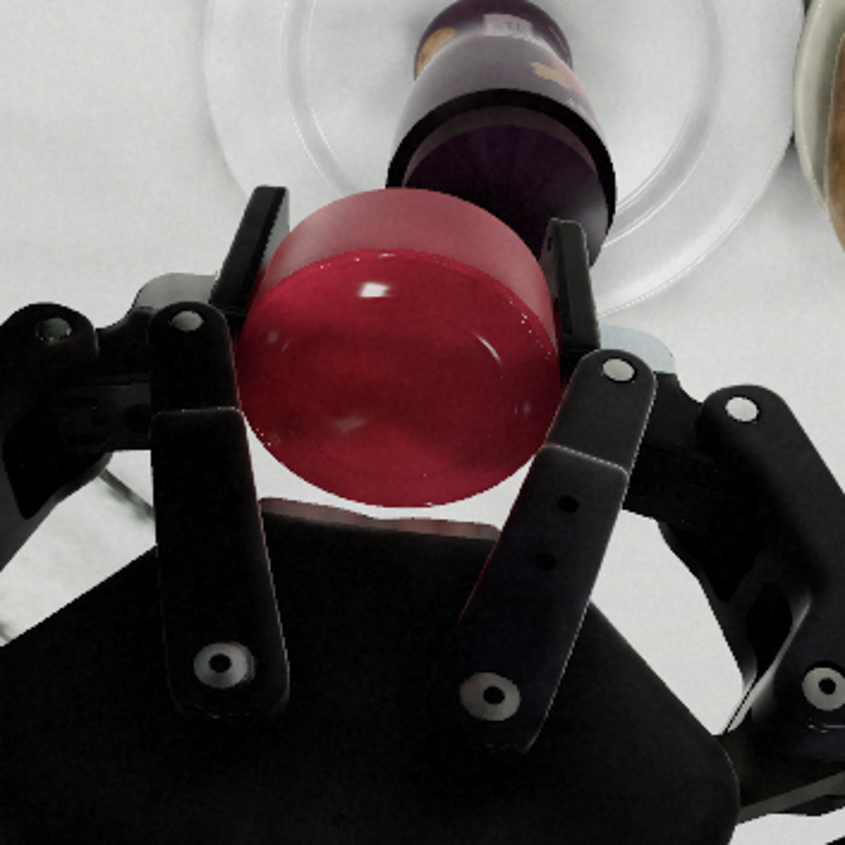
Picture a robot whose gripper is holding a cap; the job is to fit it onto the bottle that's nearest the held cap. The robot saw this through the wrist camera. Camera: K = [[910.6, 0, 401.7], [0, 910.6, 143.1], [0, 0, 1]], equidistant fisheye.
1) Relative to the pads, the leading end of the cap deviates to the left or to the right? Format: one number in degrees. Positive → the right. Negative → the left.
0
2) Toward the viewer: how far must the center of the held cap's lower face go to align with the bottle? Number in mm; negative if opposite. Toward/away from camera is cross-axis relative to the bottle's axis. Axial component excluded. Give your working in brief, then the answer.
Leading end at [404, 319], bottle at [502, 224]
Gap along the axis ≈ 31.6 mm
Pushed straight on, it lands at [416, 234]
Its miss has a component of 13.2 px away from the viewer
Scale that way ≈ 4.46 px/mm
Offset = 13.2 / 4.46 = 3.0 mm
Final answer: 3.0
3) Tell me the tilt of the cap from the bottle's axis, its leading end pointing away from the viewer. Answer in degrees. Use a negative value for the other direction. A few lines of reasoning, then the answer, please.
If it were straight, the cap would be seen about 33° from end-on
It's seen about 33° from end-on
Its tail end leans 33 - 33 = 0°
Final answer: 0
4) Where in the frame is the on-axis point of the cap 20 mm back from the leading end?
[395, 390]
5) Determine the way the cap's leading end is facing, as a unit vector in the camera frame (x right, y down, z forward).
[0.07, -0.37, 0.92]
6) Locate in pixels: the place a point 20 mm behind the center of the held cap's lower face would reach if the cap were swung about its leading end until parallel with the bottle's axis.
[395, 389]
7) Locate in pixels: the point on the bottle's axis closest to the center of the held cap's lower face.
[507, 308]
